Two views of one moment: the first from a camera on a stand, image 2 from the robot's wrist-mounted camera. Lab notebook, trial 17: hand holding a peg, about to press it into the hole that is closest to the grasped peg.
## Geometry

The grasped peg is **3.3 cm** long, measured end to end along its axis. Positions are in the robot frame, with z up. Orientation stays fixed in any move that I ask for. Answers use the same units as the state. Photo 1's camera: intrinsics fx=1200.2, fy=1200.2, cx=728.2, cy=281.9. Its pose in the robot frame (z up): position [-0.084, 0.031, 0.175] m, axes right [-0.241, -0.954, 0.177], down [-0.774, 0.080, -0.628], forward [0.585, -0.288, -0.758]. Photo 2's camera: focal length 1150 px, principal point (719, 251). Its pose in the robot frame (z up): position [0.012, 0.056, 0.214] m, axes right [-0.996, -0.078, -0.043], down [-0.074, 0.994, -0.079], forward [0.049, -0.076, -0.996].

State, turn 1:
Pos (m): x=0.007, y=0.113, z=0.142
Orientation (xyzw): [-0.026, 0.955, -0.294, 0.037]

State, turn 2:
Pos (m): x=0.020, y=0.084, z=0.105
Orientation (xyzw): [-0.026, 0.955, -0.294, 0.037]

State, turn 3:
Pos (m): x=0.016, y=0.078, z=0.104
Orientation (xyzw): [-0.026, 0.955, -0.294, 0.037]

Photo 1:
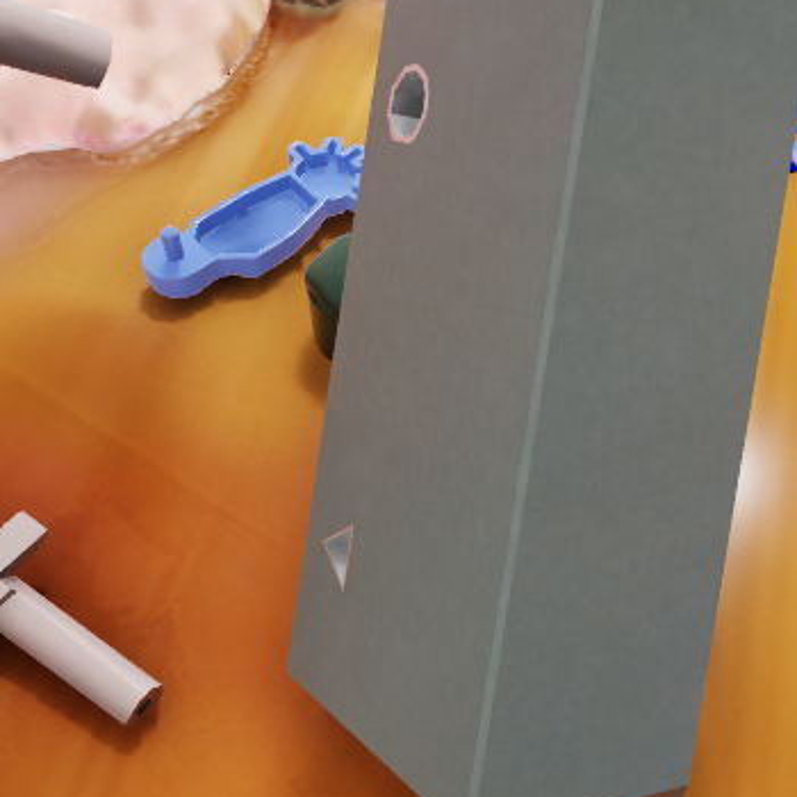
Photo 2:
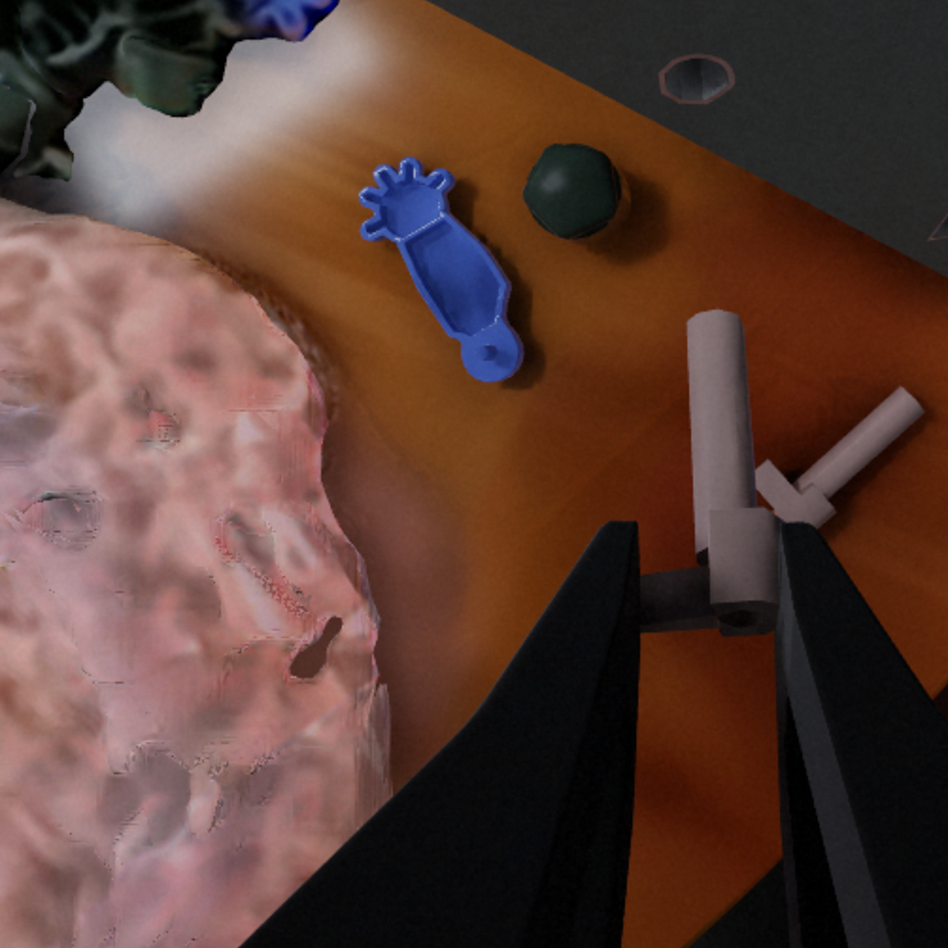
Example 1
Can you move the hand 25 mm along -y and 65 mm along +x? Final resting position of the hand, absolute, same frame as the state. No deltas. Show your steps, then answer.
Now at x=0.016, y=0.078, z=0.104
Move by x=0.065, y=-0.025, z=0.000
x: 0.016 + 0.065 = 0.081
y: 0.078 - 0.025 = 0.053
z: 0.104 + 0.000 = 0.104
So: x=0.081, y=0.053, z=0.104
